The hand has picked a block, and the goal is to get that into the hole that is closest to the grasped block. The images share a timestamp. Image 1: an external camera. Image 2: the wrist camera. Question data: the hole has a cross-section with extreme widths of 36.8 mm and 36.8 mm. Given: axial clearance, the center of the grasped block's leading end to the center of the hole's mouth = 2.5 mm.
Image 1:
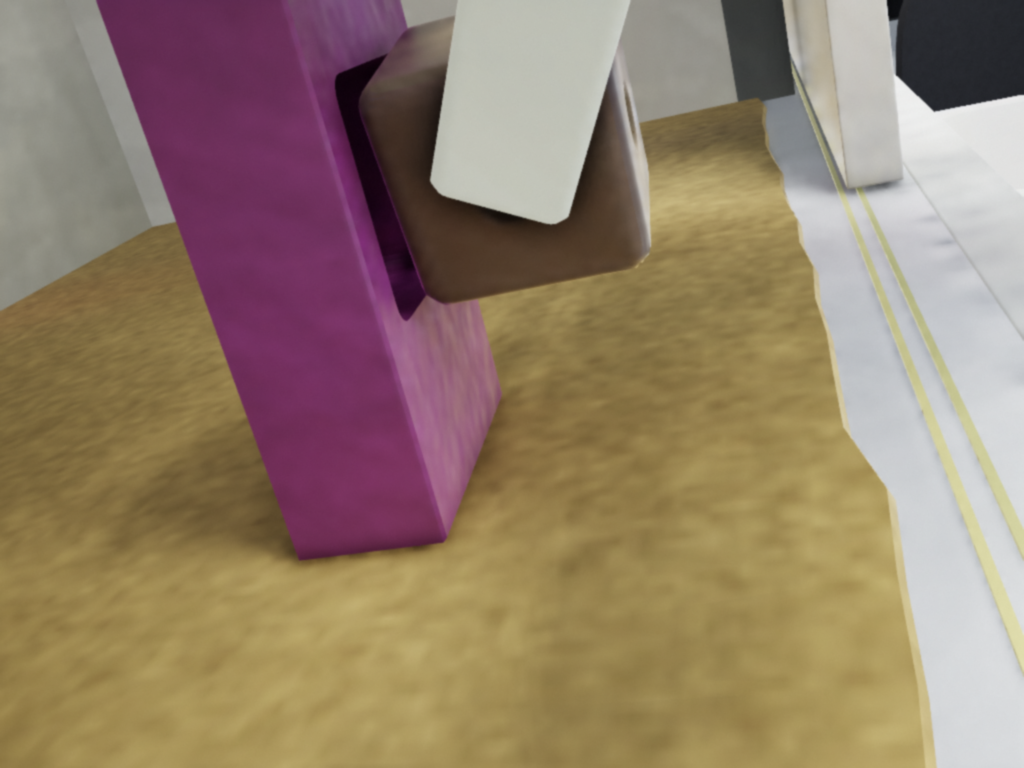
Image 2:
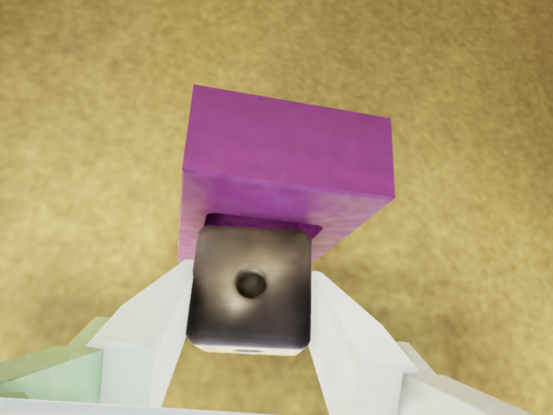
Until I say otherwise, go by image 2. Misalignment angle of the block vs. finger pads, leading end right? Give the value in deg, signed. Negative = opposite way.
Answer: -1
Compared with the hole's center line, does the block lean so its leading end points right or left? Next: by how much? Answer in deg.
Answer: 0 degrees
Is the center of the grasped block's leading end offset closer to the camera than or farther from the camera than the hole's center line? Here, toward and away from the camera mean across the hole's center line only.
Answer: closer
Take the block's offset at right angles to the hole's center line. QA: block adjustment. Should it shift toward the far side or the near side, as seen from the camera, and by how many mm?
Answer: Far side, 1.9 mm
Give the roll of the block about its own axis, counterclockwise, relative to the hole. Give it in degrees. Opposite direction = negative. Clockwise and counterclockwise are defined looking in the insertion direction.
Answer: 11
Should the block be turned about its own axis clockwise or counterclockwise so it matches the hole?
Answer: clockwise
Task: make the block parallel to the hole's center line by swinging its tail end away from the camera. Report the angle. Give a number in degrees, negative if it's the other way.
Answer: 1
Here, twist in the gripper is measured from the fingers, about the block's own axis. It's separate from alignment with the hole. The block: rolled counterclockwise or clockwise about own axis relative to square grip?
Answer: counterclockwise
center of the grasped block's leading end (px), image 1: [411, 166]
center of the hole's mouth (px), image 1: [400, 180]
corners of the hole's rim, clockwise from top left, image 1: [330, 76], [398, 49], [453, 257], [403, 328]
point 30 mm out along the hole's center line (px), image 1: [585, 140]
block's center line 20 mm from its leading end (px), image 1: [534, 138]
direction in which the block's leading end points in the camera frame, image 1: [-0.96, 0.17, 0.23]
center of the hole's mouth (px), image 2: [257, 236]
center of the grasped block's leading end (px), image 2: [255, 241]
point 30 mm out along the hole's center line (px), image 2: [251, 327]
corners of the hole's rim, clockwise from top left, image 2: [206, 211], [326, 226], [295, 255], [199, 245]
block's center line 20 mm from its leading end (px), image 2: [251, 301]
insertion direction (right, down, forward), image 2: [0.05, -0.93, 0.36]
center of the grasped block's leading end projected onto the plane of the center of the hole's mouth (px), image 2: [256, 234]
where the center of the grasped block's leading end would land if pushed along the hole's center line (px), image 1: [396, 169]
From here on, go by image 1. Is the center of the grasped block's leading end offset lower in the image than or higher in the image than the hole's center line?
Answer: higher
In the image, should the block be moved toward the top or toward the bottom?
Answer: Bottom
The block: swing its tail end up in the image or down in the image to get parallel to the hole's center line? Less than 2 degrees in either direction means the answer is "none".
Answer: none
